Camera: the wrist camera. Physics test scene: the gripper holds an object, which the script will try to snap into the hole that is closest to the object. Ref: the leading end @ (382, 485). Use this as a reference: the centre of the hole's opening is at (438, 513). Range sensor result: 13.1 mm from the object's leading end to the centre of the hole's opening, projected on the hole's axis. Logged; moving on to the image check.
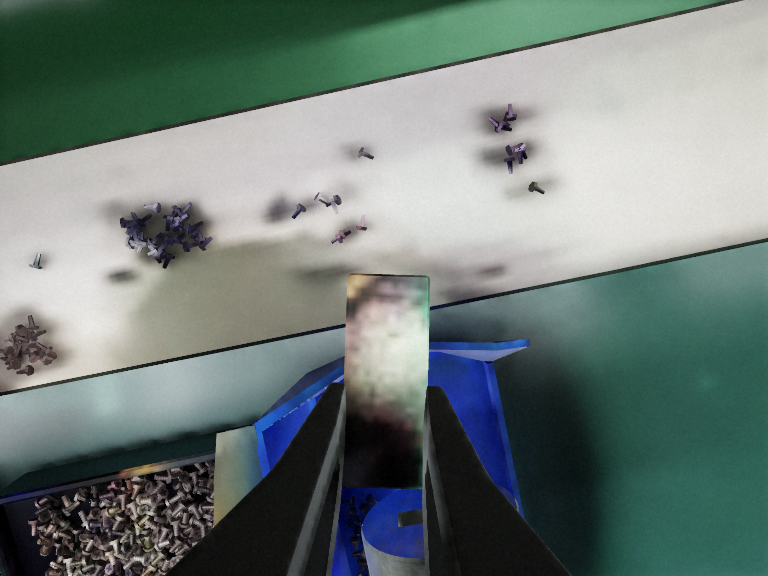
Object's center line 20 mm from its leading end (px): (385, 394)
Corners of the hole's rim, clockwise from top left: (397, 512), (477, 499), (481, 513), (397, 527)
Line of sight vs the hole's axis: 63 degrees
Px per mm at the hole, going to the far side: 2.1
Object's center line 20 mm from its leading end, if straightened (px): (365, 399)
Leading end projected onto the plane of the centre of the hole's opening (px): (393, 540)
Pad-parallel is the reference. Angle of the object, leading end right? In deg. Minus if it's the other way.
1
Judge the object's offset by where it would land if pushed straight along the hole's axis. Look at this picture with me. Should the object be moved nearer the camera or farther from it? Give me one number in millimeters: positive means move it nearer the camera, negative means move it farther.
-8 mm
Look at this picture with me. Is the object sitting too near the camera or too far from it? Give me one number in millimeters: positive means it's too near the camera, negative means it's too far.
+8 mm
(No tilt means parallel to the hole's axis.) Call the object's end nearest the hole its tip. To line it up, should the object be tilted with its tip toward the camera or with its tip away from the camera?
Tilt it 11° with its tip away from the camera.
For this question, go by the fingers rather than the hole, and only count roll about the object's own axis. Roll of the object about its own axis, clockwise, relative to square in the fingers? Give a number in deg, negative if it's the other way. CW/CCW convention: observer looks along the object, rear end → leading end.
-2
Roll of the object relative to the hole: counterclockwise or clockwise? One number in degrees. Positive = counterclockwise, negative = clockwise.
3
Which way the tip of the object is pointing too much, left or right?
It points too much to the left.
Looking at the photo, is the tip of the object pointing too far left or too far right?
It's pointing too far left.
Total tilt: 17 degrees
